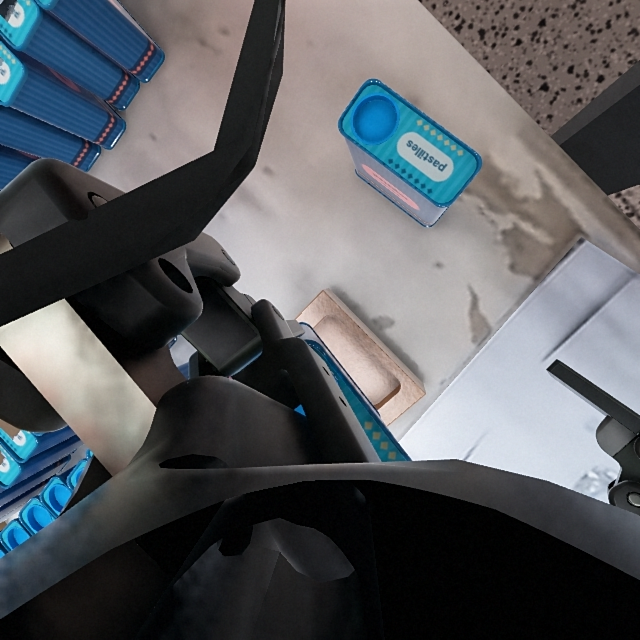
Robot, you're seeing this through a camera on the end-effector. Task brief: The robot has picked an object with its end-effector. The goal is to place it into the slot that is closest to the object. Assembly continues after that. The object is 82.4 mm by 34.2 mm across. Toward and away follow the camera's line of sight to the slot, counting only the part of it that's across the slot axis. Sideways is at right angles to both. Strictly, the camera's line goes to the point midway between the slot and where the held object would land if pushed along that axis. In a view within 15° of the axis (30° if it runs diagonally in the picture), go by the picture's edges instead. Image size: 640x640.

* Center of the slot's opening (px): (350, 363)
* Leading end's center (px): (323, 386)
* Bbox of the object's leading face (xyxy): [266, 321, 378, 448]
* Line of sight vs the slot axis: 16.6°
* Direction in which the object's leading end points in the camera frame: [-0.07, -0.06, 1.00]

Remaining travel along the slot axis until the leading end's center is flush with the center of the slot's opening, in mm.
Unclear at this size: about 70 to 100 mm. A closer look would help.
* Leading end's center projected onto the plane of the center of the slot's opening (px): (341, 356)

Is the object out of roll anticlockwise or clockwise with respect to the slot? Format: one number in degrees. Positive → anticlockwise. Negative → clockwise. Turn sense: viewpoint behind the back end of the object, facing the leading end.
-7.4

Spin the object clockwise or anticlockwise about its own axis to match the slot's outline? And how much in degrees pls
Anticlockwise, 7.4°

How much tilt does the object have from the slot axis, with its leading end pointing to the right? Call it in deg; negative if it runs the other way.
-12.2

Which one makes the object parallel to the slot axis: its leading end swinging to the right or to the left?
Right

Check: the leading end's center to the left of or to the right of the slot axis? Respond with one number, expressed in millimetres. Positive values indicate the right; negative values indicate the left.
-9

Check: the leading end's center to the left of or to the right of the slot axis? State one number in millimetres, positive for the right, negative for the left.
-9

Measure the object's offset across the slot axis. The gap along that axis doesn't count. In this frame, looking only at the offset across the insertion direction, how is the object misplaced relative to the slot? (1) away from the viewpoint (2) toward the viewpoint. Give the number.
2

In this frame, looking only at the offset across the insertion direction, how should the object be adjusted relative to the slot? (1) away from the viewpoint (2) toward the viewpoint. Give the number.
1

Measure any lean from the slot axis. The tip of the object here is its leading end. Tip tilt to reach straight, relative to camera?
11.5° toward the camera.

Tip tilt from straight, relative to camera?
11.5° away from the camera.
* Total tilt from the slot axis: 16.7°
